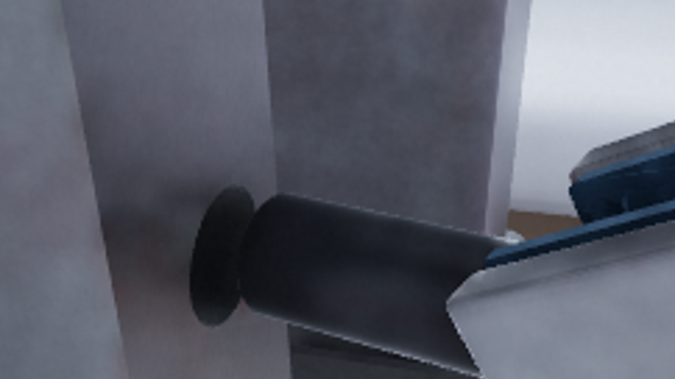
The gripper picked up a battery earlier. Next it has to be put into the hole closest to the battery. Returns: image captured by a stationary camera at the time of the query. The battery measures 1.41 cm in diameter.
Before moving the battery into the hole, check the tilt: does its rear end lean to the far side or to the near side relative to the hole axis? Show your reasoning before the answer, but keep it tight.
If it were straight, the battery would be seen about 66° from end-on
It's seen about 58° from end-on
Its rear end leans 66 - 58 = 8° to the near side, so its leading end points to the far side
Answer: near side
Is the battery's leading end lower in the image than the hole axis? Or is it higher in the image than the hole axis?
higher
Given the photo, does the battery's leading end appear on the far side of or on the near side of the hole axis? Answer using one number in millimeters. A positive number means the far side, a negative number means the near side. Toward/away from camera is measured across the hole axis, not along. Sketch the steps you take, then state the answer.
Leading end at (260, 250), hole at (224, 256)
Gap along the axis ≈ 2.9 mm
Pushed straight in, it lands at (238, 246)
Its miss has a component of 11.1 px to the far side
Scale that way ≈ 3.67 px/mm
Offset = 11.1 / 3.67 = 3.0 mm
Answer: 3.0
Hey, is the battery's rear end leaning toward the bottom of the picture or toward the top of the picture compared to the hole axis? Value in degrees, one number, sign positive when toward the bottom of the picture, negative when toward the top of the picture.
2
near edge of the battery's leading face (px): (229, 243)
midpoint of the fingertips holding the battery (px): (571, 304)
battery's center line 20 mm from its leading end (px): (418, 289)
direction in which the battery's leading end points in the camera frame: [-0.78, -0.25, 0.58]
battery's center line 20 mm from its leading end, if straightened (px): (429, 285)
